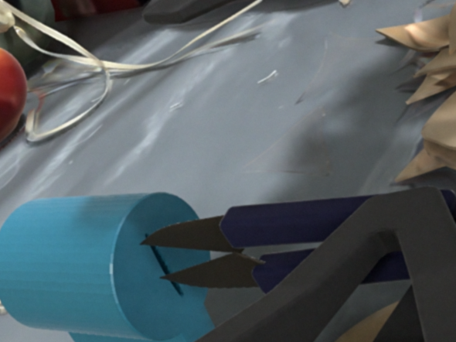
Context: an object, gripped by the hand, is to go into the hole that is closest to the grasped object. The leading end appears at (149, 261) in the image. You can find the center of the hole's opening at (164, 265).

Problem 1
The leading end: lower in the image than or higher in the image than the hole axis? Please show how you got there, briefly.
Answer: Leading end at (149, 261), hole at (164, 265)
Gap along the axis ≈ 2.3 mm
Pushed straight in, it lands at (142, 260)
Its miss has a component of 4.6 px up in the image
Scale that way ≈ 3.76 px/mm
Offset = 4.6 / 3.76 = 1.2 mm
Final answer: higher
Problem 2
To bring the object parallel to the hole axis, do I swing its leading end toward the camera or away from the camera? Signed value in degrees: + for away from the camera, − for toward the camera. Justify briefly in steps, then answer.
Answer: If it were straight, the object would be seen about 47° from end-on
It's seen about 46° from end-on
Its tail end leans 47 - 46 = 1° toward the camera, so its leading end points away from the camera
Final answer: -1
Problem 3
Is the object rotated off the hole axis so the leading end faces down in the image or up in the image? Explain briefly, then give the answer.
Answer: Leading end at (149, 261)
50 mm back along its center line: (308, 246)
If it were straight, that would be at (311, 264)
The difference has a component of 17.4 px up in the image
At about 4.49 px/mm, that's 17.4 / 4.49 = 3.9 mm
Its tail end leans asin(3.9 / 50) = 4° that way, so its leading end points down in the image
Final answer: down
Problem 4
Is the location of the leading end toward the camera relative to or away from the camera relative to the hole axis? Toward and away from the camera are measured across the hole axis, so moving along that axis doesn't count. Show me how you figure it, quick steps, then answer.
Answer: Leading end at (149, 261), hole at (164, 265)
Gap along the axis ≈ 2.3 mm
Pushed straight in, it lands at (142, 260)
Its miss has a component of 22.3 px toward the camera
Scale that way ≈ 2.55 px/mm
Offset = 22.3 / 2.55 = 8.7 mm
Final answer: toward
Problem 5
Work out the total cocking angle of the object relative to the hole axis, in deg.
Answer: 5
